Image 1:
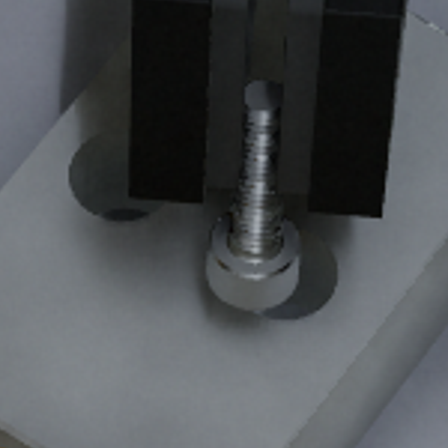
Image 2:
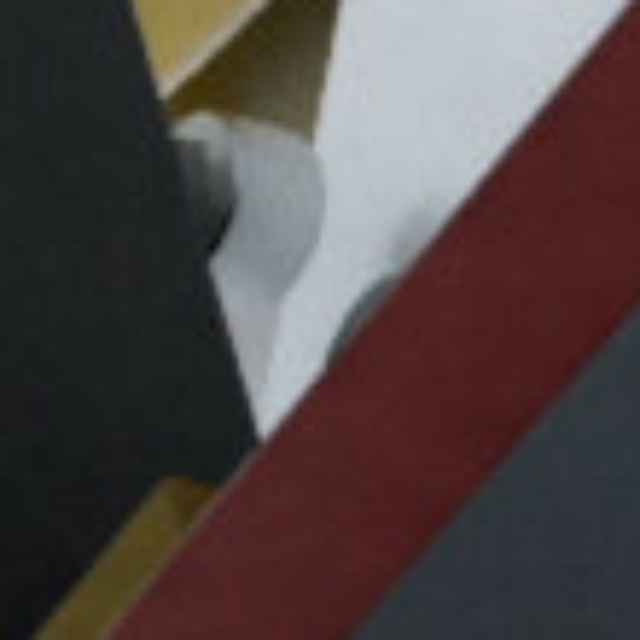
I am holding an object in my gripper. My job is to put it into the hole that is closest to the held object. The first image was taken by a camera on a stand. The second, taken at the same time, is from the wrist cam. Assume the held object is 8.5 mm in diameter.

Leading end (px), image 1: x=252, y=277
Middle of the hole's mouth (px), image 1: x=284, y=273
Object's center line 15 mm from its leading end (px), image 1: x=258, y=175
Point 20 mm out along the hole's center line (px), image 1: x=288, y=166
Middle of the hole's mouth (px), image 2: x=371, y=372
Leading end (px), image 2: x=279, y=221
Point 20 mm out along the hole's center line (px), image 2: x=21, y=223
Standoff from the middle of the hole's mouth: 6.7 mm
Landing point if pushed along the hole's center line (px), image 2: x=391, y=270
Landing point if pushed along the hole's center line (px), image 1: x=251, y=312
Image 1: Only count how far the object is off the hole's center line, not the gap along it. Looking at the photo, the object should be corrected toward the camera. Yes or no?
No
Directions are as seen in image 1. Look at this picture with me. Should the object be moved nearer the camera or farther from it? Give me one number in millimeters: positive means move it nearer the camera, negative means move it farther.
-4.3 mm
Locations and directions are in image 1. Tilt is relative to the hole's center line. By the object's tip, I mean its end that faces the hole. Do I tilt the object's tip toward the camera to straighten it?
No.
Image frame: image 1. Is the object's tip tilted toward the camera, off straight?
Yes.
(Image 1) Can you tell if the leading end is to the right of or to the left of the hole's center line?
Left
